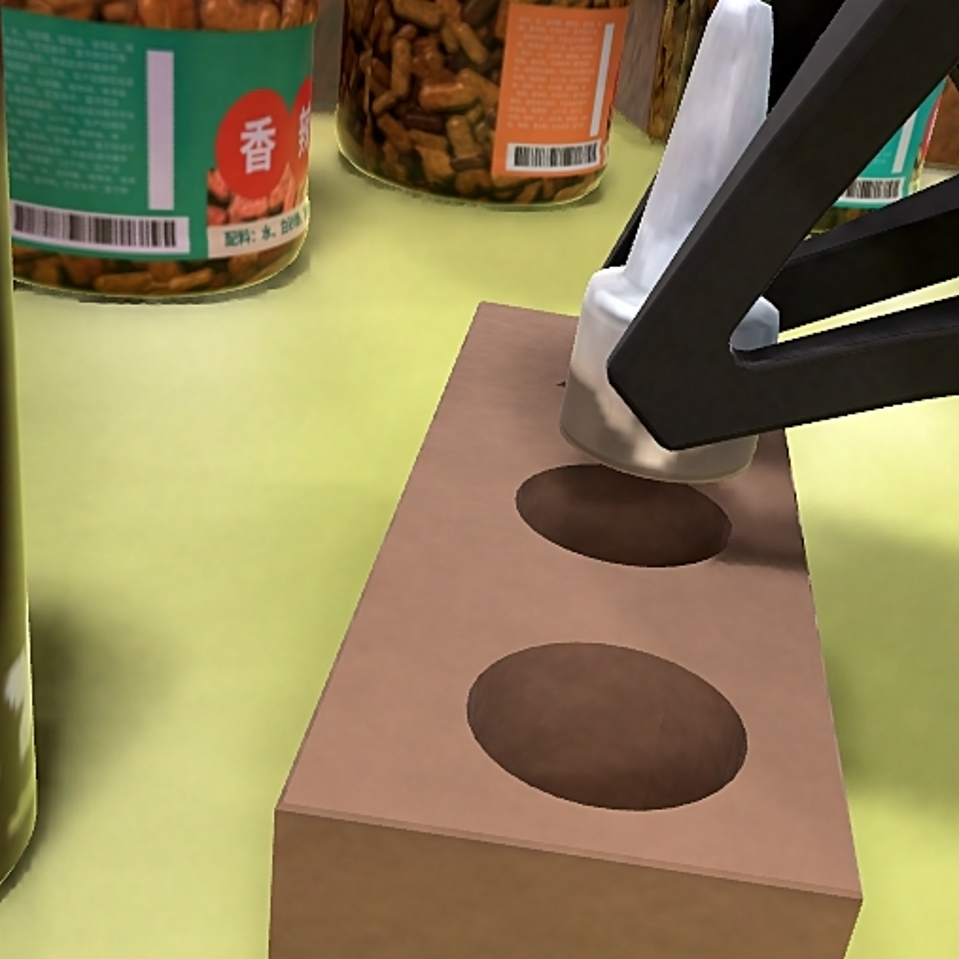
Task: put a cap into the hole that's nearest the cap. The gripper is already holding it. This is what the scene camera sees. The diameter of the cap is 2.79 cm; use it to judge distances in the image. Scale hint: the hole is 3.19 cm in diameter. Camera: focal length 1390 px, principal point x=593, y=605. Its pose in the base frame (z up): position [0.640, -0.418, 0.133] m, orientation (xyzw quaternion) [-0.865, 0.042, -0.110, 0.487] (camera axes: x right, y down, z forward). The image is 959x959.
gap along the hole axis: 12 mm
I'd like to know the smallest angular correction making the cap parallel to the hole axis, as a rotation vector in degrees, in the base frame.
[1, -1, 0]
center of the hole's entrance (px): x=624, y=512
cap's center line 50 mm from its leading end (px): x=733, y=72
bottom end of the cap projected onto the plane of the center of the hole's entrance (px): x=641, y=514
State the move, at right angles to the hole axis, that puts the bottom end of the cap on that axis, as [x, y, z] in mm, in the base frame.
[-2.5, 0.4, 0.0]
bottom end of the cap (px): x=655, y=441
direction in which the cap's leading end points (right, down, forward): [-0.17, 0.86, 0.49]
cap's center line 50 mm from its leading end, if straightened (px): x=724, y=72
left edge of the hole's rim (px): x=516, y=492
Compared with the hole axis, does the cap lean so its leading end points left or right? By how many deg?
left, 1°
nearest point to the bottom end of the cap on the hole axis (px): x=637, y=439
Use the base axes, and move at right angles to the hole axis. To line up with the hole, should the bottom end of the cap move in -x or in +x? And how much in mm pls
-x, 2 mm
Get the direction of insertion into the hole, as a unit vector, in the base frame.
[0.00, 0.00, -1.00]
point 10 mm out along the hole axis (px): x=635, y=450
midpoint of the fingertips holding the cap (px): x=621, y=372
